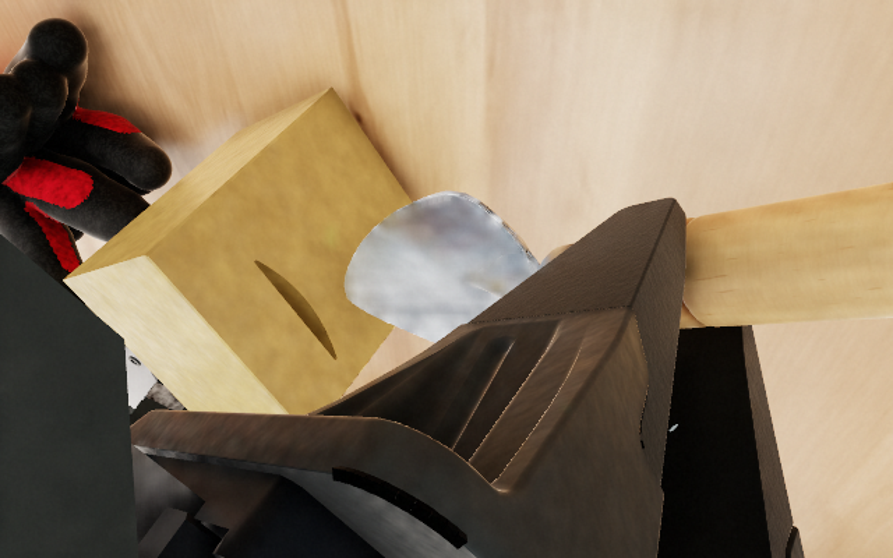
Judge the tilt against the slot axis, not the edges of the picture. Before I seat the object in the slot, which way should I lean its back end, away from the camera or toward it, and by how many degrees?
Away from the camera, by 6.4 degrees.
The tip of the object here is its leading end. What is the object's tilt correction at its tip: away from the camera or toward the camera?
The tip needs 6.4° toward the camera.
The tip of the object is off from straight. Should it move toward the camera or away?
toward
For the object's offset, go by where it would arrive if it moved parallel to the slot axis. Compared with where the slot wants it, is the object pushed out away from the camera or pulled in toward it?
Pulled in
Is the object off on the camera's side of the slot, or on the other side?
the camera's side
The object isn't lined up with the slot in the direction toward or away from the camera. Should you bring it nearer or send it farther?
Farther
